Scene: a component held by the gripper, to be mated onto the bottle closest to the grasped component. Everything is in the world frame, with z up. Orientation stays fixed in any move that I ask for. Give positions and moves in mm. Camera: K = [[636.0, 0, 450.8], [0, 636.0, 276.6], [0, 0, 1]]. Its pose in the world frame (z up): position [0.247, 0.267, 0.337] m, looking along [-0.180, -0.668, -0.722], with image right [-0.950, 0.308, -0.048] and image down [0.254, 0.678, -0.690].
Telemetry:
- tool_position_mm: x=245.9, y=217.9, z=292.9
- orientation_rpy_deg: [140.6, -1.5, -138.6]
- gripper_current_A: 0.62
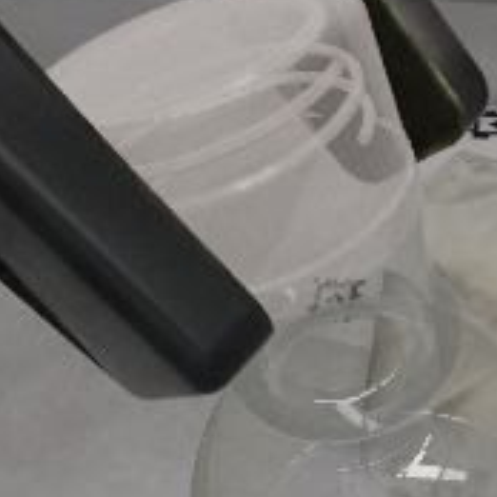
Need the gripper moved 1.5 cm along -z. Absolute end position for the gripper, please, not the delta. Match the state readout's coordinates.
x=245.9, y=217.9, z=277.9

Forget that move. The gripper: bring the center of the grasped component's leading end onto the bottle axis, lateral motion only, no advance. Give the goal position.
x=242.3, y=216.6, z=292.9
